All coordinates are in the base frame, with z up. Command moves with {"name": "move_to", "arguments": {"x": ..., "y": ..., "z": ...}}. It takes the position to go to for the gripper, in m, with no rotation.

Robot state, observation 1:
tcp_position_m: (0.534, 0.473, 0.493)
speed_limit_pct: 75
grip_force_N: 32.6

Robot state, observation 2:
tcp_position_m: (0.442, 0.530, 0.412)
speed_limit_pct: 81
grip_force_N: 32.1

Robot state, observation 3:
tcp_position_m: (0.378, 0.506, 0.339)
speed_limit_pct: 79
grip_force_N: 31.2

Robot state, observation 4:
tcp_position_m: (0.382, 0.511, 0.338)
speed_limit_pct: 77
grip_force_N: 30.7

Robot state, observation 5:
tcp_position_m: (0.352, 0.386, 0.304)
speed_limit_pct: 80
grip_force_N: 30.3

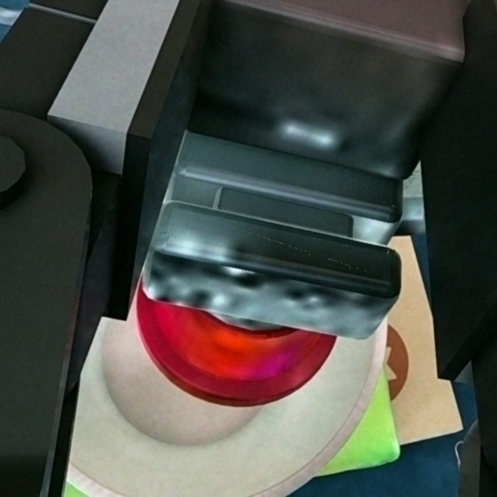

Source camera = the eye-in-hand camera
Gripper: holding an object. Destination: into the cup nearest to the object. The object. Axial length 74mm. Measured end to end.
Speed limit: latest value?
80%
